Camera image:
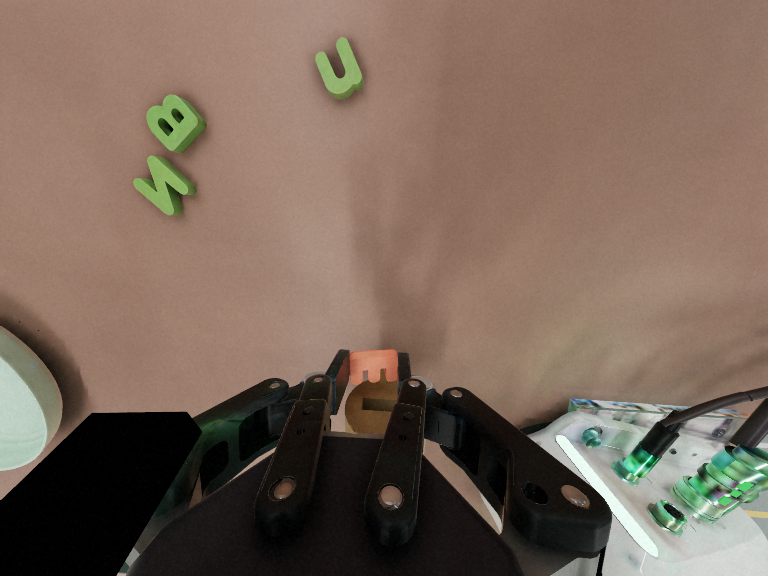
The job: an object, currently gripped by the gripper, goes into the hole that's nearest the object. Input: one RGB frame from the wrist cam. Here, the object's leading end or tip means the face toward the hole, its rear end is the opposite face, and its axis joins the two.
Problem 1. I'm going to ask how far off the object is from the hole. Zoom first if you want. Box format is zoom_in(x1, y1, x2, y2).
zoom_in(320, 290, 460, 430)
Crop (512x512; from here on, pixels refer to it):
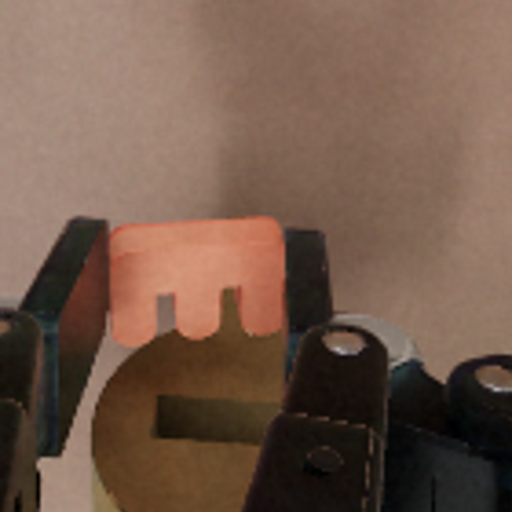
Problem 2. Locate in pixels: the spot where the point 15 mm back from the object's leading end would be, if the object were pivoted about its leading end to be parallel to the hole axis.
[199, 258]
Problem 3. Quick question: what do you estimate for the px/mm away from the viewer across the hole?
4.4
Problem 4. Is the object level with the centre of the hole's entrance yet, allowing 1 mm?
No
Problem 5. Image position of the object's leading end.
[196, 326]
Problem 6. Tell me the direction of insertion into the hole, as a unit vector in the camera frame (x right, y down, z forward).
[-0.06, 0.94, 0.33]
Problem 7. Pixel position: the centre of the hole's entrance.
[246, 421]
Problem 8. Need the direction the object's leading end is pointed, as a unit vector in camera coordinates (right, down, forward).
[-0.05, 0.94, 0.34]
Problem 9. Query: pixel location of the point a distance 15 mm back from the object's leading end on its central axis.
[199, 259]
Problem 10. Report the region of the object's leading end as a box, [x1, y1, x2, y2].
[114, 306, 279, 348]
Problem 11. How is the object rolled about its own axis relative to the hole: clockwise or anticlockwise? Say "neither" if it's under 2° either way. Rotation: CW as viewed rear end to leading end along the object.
Anticlockwise
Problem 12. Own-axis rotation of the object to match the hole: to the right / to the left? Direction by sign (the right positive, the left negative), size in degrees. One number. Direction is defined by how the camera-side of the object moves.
-11
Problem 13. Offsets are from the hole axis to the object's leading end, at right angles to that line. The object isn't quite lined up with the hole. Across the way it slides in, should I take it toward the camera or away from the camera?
toward
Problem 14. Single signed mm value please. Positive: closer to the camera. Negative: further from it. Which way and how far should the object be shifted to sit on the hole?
8.8
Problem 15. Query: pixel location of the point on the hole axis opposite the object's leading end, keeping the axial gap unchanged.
[250, 365]
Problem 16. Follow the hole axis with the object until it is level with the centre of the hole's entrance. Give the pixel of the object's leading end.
[193, 381]
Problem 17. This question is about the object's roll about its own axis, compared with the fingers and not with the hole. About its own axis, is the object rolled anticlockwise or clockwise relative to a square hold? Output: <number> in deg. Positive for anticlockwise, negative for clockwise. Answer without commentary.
11
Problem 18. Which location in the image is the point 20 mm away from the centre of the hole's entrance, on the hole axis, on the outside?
[253, 331]
